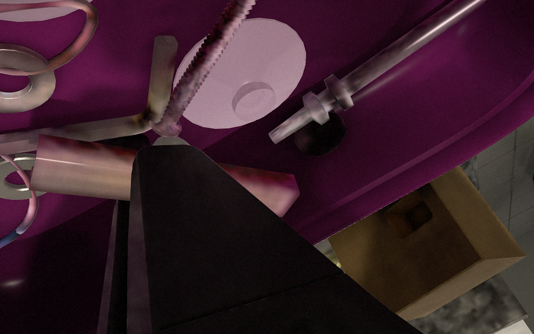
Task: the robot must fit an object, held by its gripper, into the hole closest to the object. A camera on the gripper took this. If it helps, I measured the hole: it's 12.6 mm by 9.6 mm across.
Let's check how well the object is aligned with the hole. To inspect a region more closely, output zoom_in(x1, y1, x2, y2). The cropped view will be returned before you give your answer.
zoom_in(204, 4, 534, 334)
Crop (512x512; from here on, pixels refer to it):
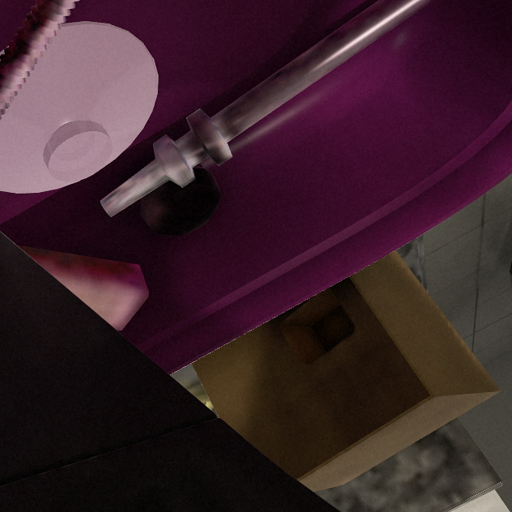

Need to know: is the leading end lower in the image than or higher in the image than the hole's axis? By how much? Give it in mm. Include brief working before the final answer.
Leading end at [129, 299], hole at [315, 327]
Gap along the axis ≈ 50.9 mm
Pushed straight in, it lands at [328, 315]
Its miss has a component of 12.6 px toward the top of the picture
Scale that way ≈ 5.61 px/mm
Offset = 12.6 / 5.61 = 2.2 mm
Final answer: 2.2 mm higher

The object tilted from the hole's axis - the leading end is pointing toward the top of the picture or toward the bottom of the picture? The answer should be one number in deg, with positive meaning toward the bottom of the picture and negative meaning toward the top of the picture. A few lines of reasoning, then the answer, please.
Leading end at [129, 299]
10 mm back along its center line: [61, 290]
If it were straight, that would be at [71, 294]
The difference has a component of 3.8 px toward the top of the picture
At about 8.26 px/mm, that's 3.8 / 8.26 = 0.5 mm
Its tail end leans asin(0.5 / 10) = 3° that way, so its leading end points toward the bottom of the picture
Final answer: 3

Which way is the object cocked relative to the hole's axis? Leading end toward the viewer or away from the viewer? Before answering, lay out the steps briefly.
If it were straight, the object would be seen about 44° from end-on
It's seen about 58° from end-on
Its tail end leans 58 - 44 = 14° away from the viewer, so its leading end points toward the viewer
Final answer: Toward

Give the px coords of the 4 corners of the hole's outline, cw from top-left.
[277, 325], [327, 285], [357, 329], [303, 369]

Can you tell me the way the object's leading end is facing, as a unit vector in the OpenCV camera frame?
[0.86, 0.14, 0.49]

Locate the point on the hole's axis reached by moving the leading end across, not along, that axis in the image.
[115, 315]

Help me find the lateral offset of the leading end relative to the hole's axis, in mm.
3.3
